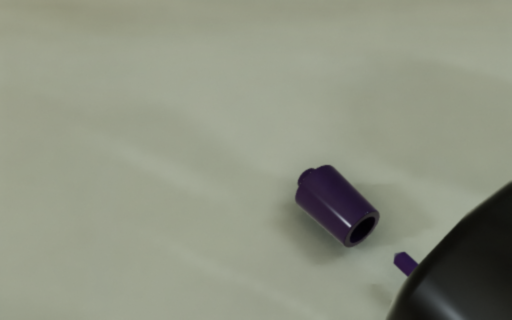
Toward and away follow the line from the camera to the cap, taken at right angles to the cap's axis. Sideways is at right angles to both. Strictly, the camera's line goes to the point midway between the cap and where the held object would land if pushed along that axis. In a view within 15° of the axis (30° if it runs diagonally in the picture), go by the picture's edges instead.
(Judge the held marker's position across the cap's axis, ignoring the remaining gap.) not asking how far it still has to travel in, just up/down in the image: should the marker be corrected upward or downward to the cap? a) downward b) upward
a
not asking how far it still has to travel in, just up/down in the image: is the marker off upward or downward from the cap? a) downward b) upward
b
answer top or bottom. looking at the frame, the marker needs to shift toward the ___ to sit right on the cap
bottom
